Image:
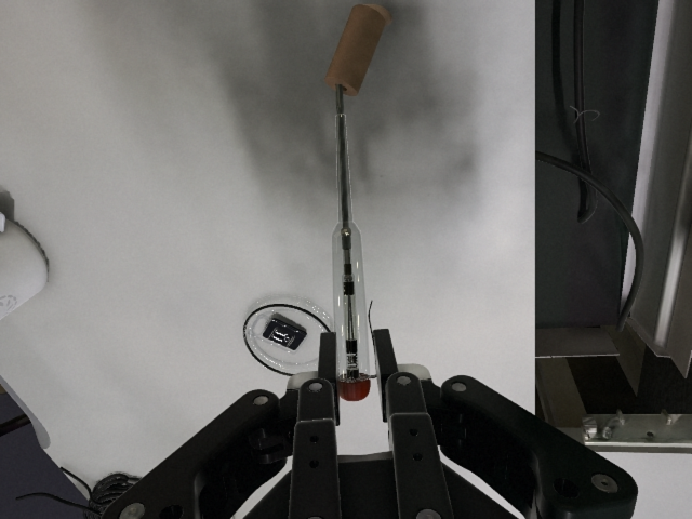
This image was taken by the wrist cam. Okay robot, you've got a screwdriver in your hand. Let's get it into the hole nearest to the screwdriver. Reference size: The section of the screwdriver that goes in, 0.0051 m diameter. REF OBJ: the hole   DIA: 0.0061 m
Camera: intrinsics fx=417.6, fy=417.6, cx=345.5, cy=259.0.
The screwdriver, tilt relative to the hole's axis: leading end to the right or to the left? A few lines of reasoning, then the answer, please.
Leading end at (338, 84)
50 mm back along its center line: (344, 197)
If it were straight, that would be at (297, 189)
The difference has a component of 46.2 px to the right
At about 2.25 px/mm, that's 46.2 / 2.25 = 20.5 mm
Its tail end leans asin(20.5 / 50) = 24° that way, so its leading end points to the left
Answer: left
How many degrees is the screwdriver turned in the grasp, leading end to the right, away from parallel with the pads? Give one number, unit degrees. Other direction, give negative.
+1
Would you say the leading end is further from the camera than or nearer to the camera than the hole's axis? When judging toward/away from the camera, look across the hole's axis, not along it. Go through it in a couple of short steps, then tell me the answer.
Leading end at (338, 84), hole at (341, 87)
Gap along the axis ≈ 2.0 mm
Pushed straight in, it lands at (340, 80)
Its miss has a component of 6.2 px nearer to the camera
Scale that way ≈ 0.72 px/mm
Offset = 6.2 / 0.72 = 8.6 mm
Answer: nearer
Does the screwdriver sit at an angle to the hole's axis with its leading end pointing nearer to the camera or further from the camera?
further
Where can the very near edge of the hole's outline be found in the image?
(341, 85)
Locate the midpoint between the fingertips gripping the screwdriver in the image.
(355, 351)
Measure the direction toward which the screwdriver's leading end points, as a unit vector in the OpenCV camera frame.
[-0.05, -1.00, -0.02]
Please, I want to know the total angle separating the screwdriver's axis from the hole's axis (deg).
25
